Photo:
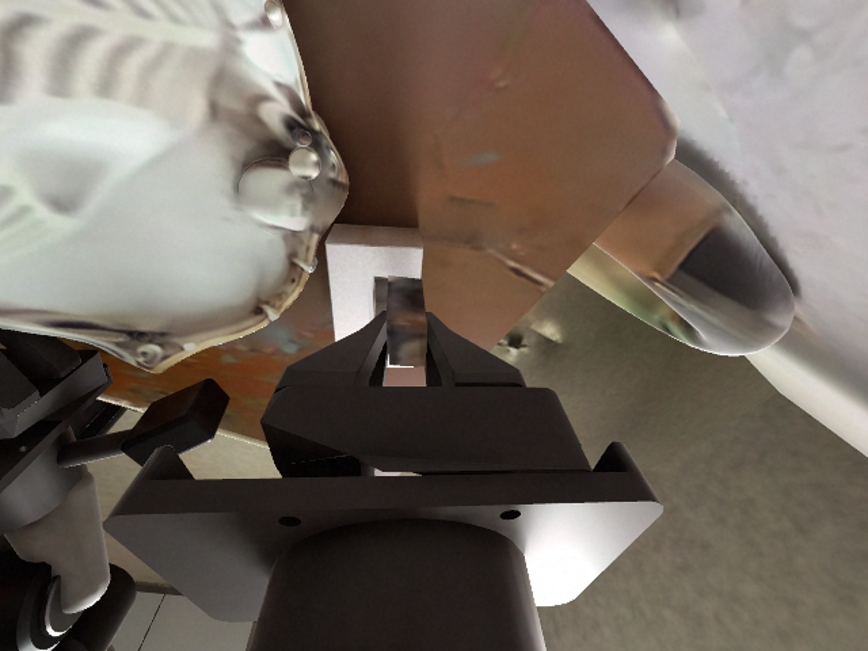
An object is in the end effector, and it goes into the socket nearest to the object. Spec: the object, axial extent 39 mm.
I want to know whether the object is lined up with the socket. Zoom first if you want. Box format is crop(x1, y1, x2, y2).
crop(320, 210, 490, 380)
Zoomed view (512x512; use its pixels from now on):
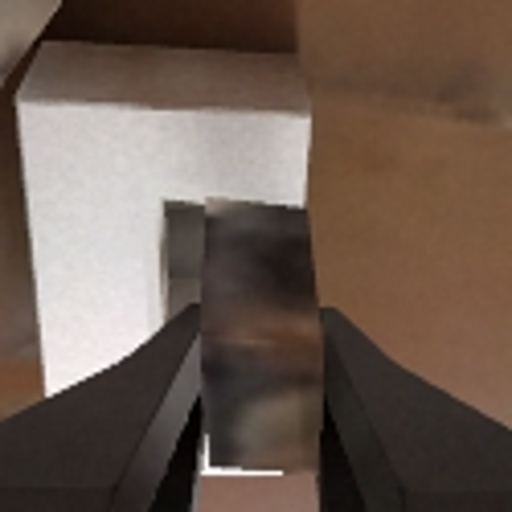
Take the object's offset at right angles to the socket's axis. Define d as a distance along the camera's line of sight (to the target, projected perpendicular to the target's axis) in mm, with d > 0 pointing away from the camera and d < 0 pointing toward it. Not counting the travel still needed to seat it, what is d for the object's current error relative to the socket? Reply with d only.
-8.8
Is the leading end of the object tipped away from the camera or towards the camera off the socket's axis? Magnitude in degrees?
Away, 2 degrees
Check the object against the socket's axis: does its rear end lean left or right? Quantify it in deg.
0 degrees
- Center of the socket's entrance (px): (215, 275)
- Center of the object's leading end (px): (256, 270)
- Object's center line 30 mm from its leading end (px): (263, 361)
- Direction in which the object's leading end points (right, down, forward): [-0.11, -0.53, 0.84]
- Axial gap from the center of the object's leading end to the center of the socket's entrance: 13.8 mm
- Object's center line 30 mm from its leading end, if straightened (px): (262, 367)
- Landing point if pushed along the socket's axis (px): (253, 235)
